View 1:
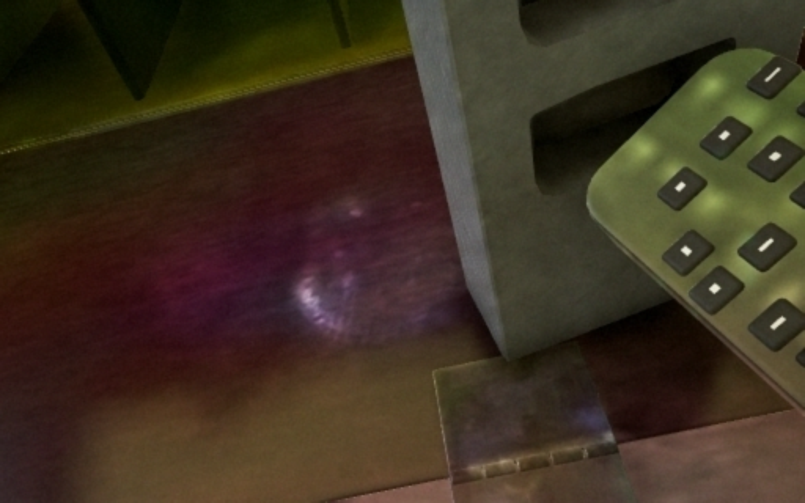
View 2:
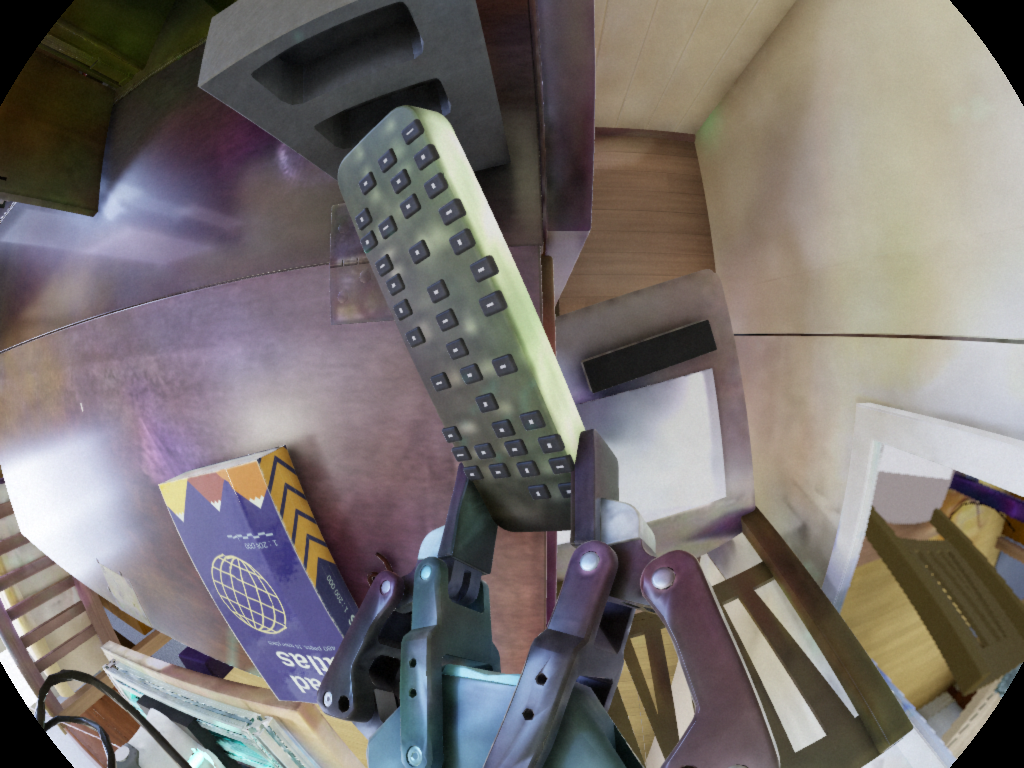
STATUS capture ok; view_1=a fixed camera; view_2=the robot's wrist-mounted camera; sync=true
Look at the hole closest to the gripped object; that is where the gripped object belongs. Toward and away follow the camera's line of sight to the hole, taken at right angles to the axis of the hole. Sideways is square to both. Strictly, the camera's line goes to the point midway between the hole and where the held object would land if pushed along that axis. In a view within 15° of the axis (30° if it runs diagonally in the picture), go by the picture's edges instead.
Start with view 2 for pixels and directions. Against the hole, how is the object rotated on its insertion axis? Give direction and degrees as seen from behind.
Anticlockwise 28°

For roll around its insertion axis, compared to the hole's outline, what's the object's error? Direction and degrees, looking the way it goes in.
Counterclockwise 28°

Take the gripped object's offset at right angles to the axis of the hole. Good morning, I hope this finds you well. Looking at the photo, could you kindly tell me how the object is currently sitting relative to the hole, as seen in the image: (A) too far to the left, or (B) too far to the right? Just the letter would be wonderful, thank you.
A

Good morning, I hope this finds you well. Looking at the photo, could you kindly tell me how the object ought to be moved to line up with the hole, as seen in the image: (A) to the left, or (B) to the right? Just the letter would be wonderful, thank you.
B

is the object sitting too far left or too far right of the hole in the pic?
too far left

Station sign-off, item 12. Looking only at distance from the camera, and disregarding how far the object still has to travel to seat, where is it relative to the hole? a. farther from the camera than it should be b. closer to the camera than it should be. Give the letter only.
b

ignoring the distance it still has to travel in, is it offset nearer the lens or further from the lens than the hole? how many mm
nearer the lens, 2 mm

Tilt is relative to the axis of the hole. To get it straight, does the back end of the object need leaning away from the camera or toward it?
Toward the camera

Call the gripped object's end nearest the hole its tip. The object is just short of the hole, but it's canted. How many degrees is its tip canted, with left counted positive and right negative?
+12°

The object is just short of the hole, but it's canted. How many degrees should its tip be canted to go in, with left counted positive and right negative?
-12°

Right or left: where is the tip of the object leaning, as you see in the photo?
left
